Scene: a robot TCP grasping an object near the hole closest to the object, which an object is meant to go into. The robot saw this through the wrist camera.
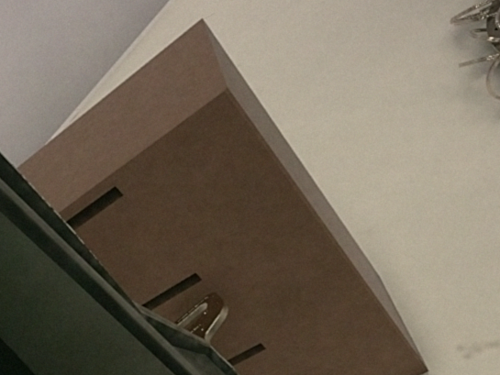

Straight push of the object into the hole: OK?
Not yet. Tilt the object's rear end 2.6 degrees to the right and 16.9 degrees away from the viewer, pivoting on its leading end. Twist it 7.5 degrees clockwise, as seen from its rear end. Move the object 6.8 mm to the left and 1.3 mm away from the viewer. Then guide it straight in.
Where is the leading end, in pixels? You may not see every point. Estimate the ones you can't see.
(188, 314)
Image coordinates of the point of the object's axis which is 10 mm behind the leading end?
(189, 330)
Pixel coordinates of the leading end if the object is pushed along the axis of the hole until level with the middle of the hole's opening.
(185, 292)
